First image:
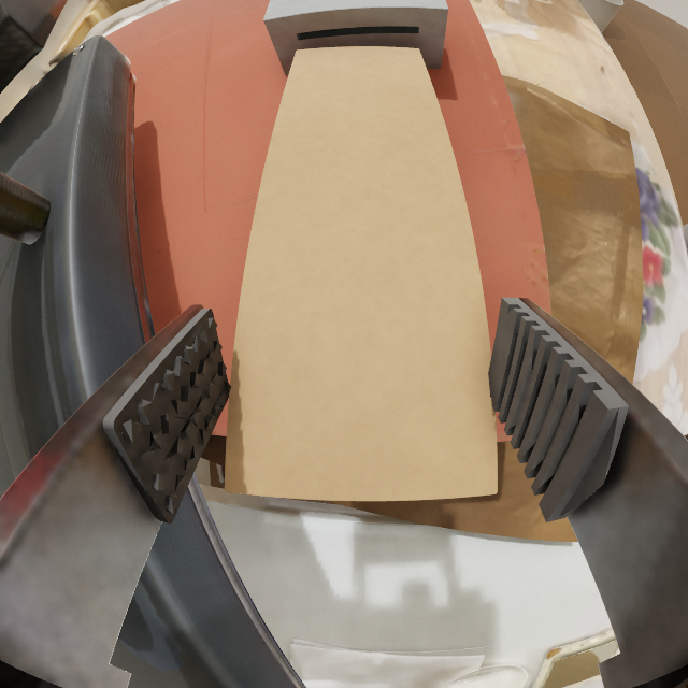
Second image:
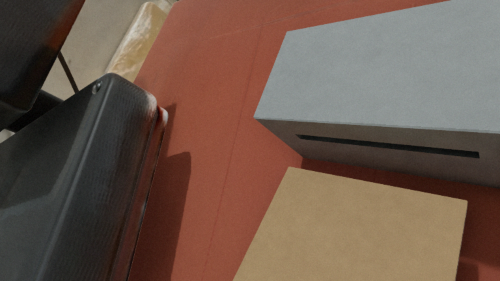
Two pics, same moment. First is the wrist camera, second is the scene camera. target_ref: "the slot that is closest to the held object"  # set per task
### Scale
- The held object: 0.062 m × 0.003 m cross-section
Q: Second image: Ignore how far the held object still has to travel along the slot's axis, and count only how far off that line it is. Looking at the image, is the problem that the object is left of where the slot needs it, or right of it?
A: It's right of it.
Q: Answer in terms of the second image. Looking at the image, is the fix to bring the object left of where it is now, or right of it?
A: The fix is to bring it left.
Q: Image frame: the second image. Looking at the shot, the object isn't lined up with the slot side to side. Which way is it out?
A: Right
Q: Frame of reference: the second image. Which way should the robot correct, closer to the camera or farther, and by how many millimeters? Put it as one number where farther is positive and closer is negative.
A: -2.7 mm
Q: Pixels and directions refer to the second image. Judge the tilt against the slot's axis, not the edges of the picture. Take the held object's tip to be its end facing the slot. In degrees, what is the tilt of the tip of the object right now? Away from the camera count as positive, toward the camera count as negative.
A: +14°
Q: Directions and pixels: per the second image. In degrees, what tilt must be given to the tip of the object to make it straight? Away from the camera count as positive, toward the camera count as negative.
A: -14°
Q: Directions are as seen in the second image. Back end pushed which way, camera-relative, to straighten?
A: Away from the camera.
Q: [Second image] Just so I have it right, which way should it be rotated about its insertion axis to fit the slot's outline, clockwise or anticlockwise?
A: Anticlockwise
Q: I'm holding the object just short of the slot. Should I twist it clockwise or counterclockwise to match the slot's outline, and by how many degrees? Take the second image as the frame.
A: Counterclockwise, 4 degrees.
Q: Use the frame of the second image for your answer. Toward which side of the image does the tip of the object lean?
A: Right
